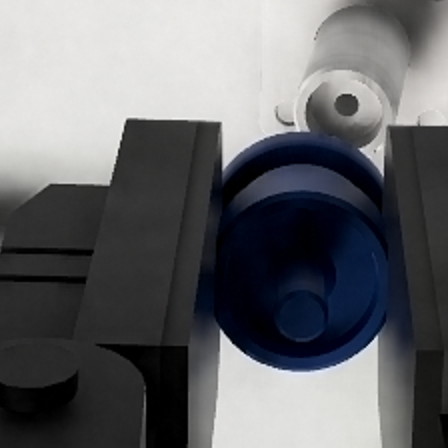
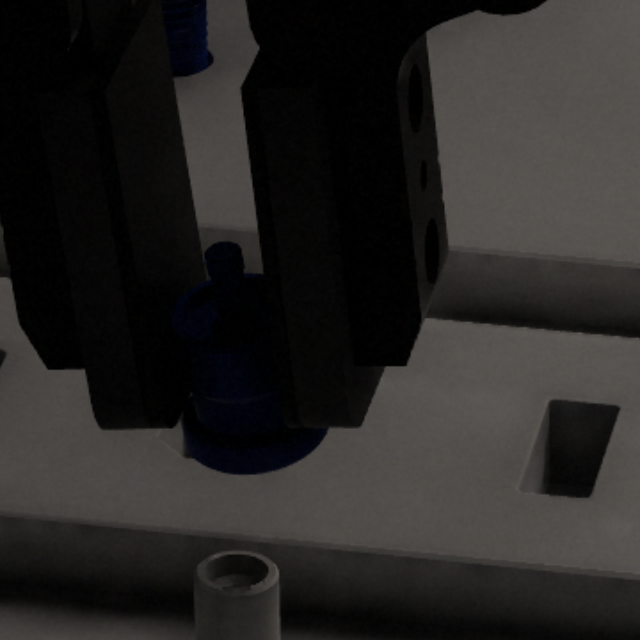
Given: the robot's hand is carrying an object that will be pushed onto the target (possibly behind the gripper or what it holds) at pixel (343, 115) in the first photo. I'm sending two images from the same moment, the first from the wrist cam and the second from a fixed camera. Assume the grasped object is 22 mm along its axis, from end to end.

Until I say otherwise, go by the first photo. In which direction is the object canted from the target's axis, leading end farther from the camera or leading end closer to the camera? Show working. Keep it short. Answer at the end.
Leading end at [301, 221]
20 mm back along its center line: [301, 309]
If it were straight, that would be at [264, 343]
The difference has a component of 41.2 px closer to the camera
At about 13.4 px/mm, that's 41.2 / 13.4 = 3.1 mm
Its back end leans asin(3.1 / 20) = 9° that way, so its leading end points farther from the camera
Final answer: farther
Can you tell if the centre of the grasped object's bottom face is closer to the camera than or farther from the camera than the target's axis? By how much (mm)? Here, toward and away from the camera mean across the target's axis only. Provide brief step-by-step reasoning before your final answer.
The first photo: leading end at [301, 221], target at [343, 115]
The second photo: leading end at [258, 433], target at [236, 570]
Let g be the gap along the axis, d the offset away from the first photo's camera, and s the offset to the right in the first photo
s ≈ -0.9 mm
In the first photo it looks 8.5 mm out along the axis: 0.38 g + 0.92 d + 0.01 s = 8.5
In the second photo it looks 13.3 mm out along the axis: 0.86 g + 0.46 d + 0.23 s = 13.3
Solving: g = 13.8 mm, d = 3.5 mm
Final answer: farther, 3.5 mm
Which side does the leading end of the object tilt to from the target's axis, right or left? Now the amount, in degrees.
left, 5°
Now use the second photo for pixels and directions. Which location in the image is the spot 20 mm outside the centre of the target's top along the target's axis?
[233, 392]
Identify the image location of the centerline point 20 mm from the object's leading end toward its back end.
[225, 264]
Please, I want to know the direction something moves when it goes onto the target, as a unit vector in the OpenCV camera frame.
[-0.02, 0.85, 0.53]
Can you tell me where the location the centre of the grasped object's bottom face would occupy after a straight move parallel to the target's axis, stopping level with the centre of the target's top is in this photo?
[260, 555]
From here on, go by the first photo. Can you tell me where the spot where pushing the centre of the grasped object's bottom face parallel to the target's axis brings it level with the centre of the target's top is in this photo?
[322, 150]
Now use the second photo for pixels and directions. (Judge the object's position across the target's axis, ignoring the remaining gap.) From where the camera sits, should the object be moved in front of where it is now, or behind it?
in front
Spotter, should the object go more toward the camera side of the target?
Yes
